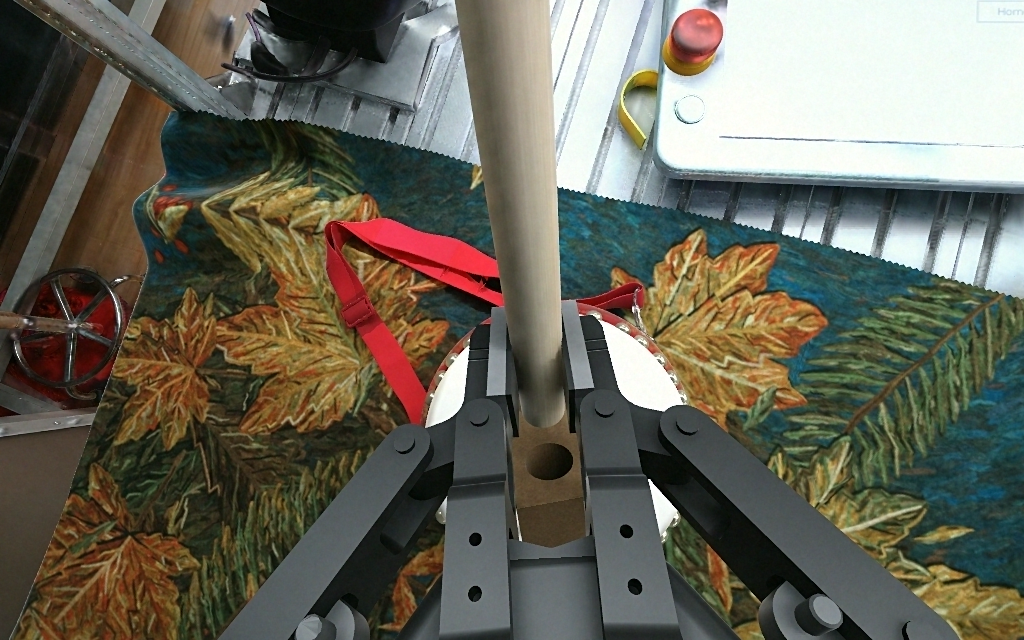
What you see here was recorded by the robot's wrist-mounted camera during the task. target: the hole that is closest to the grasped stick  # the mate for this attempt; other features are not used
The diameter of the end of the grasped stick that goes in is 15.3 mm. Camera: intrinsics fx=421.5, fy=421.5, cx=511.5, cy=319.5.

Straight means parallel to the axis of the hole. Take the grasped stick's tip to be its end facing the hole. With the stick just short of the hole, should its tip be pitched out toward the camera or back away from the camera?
Out toward the camera
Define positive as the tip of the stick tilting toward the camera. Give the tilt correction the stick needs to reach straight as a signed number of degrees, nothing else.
13.6
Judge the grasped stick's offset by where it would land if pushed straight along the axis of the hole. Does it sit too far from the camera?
No.
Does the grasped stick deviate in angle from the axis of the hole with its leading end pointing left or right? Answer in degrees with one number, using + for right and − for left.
-0.8
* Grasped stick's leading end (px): [543, 411]
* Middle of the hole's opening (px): [548, 460]
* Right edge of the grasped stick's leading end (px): [564, 409]
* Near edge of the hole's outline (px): [551, 480]
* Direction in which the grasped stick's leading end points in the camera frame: [0.11, 0.75, 0.65]
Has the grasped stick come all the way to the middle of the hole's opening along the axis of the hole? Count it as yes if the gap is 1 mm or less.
No
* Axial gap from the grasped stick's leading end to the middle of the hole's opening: 25 mm
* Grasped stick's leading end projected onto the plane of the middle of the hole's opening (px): [549, 462]
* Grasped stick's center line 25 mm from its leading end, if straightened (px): [536, 351]
